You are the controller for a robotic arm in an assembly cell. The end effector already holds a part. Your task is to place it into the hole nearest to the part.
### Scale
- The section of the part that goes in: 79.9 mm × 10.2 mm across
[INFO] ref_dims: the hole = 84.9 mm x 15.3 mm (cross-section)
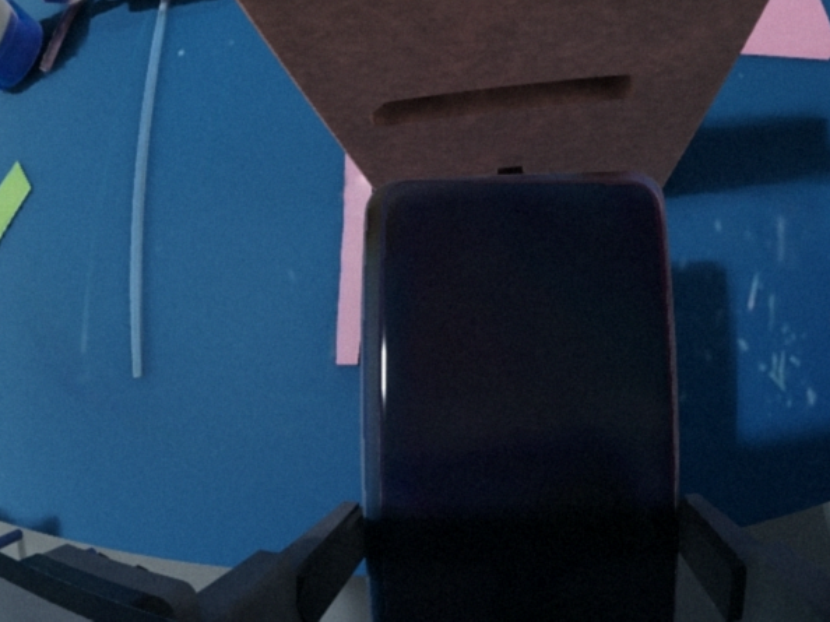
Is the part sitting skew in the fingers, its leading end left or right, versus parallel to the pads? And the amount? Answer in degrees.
0 degrees
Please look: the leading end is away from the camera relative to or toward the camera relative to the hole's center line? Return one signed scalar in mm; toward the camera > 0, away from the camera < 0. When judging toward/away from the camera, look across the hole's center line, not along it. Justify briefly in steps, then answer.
Leading end at [513, 174], hole at [502, 99]
Gap along the axis ≈ 30.7 mm
Pushed straight in, it lands at [501, 76]
Its miss has a component of 22.4 px toward the camera
Scale that way ≈ 1.72 px/mm
Offset = 22.4 / 1.72 = 13.0 mm
So: 13.0
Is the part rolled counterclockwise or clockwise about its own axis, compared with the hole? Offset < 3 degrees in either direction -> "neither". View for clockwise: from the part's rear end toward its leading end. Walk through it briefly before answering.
Across its leading end, its midline runs from [387, 179] to [640, 171]
Matched to the hole, that would run from [387, 179] to [641, 171]
So it's rolled about 1° clockwise
So: neither
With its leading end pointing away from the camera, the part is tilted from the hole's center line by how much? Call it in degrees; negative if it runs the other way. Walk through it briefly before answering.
If it were straight, the part would be seen about 68° from end-on
It's seen about 69° from end-on
Its rear end leans 69 - 68 = 1° away from the camera, so its leading end points toward the camera
So: -1
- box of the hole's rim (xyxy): [371, 74, 637, 125]
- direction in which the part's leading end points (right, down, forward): [-0.02, -0.96, 0.29]
